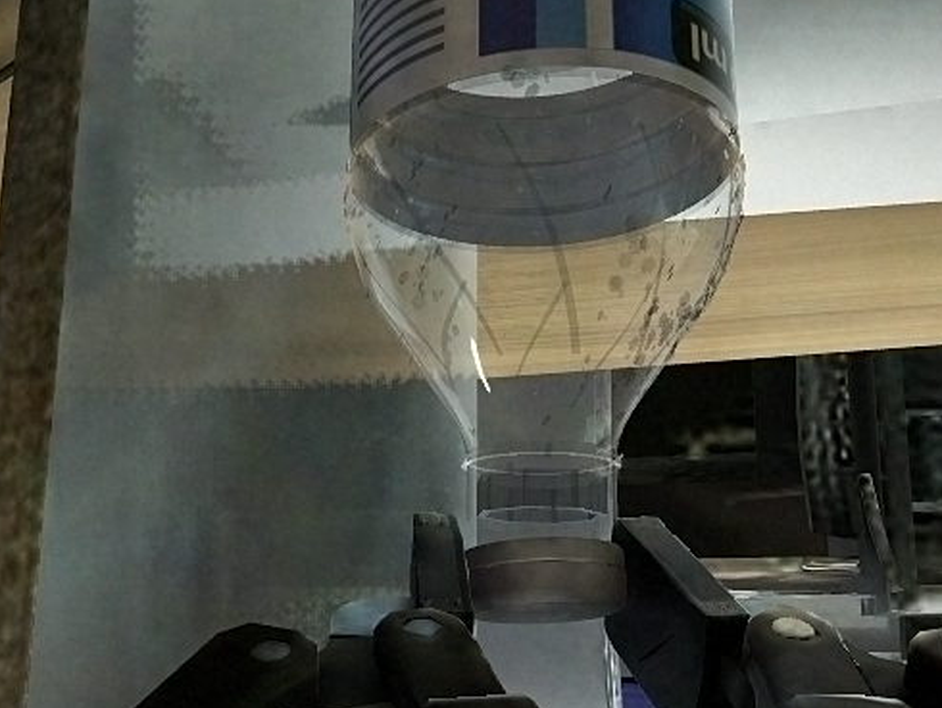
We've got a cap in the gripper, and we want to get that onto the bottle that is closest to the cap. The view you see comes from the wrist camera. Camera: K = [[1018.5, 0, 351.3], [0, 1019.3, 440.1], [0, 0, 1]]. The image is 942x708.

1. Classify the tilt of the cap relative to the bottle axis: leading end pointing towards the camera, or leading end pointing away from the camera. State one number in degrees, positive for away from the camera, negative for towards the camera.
+5

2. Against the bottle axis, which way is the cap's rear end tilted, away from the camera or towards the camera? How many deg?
Towards, 5°

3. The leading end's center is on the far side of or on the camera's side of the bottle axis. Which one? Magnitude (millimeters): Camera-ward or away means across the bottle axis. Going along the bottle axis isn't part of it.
Can't tell exactly from this view: probably between 2.0 mm to the camera's side and 8.0 mm to the far side. A closer look or another angle would help.

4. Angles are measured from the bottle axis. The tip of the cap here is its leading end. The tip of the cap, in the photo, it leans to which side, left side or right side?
left

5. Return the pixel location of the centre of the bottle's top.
(540, 516)

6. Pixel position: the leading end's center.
(538, 554)

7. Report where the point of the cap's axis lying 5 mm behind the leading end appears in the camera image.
(541, 585)

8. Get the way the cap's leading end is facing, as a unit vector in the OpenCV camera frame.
[-0.01, -0.95, 0.31]

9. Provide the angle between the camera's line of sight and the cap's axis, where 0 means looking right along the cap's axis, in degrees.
79°

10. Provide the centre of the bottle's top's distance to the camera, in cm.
16.8 cm

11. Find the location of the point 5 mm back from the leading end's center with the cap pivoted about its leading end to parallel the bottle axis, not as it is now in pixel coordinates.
(539, 585)

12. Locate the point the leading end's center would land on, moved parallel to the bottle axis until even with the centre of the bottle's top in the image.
(538, 516)

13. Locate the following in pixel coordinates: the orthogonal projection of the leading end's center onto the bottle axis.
(541, 553)
